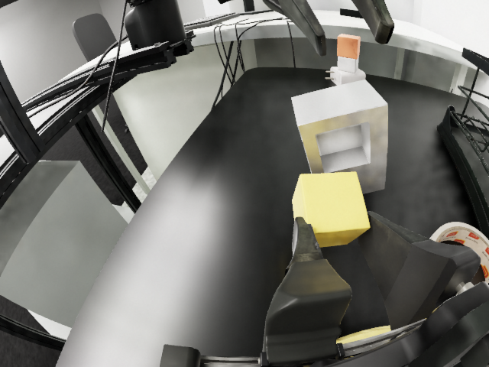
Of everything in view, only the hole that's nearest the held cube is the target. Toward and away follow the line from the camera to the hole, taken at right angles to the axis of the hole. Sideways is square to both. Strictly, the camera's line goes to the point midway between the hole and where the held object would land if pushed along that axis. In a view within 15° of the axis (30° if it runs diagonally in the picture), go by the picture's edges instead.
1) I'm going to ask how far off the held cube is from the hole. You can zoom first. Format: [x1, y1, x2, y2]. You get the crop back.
[210, 70, 410, 270]
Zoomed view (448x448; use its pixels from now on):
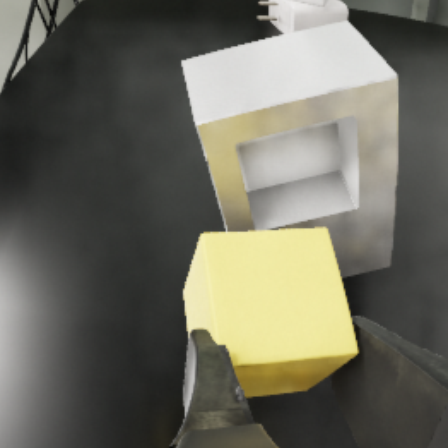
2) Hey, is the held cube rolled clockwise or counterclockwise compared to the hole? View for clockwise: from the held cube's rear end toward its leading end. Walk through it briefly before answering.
Across its leading end, its midline runs from (190, 263) to (307, 257)
Matched to the hole, that would run from (191, 273) to (310, 247)
So it's rolled about 20° clockwise
So: Clockwise
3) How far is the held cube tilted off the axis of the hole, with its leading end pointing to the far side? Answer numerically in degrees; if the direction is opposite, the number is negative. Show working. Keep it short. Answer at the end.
Leading end at (250, 260)
30 mm back along its center line: (269, 365)
If it were straight, that would be at (268, 353)
The difference has a component of 16.1 px to the far side
At about 2.02 px/mm, that's 16.1 / 2.02 = 8.0 mm
Its rear end leans asin(8.0 / 30) = 15° that way, so its leading end points to the near side
So: -15
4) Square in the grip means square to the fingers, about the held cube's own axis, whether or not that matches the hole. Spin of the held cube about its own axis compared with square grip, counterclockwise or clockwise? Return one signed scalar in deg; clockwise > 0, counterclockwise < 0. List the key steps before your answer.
Across its leading end, its midline runs from (190, 263) to (307, 257)
Square in the fingers, that would run from (190, 263) to (306, 258)
So it's rolled about 1° counterclockwise
So: -1
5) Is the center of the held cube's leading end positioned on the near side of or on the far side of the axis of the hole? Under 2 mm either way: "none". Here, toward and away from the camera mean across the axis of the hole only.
none
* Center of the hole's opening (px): (303, 177)
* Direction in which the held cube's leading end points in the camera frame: [-0.03, -0.88, 0.48]
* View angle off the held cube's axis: 65 deg
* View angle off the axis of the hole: 42 deg
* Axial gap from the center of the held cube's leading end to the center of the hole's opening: 25.6 mm
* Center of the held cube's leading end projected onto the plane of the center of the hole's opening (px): (237, 199)
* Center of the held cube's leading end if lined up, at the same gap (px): (325, 237)
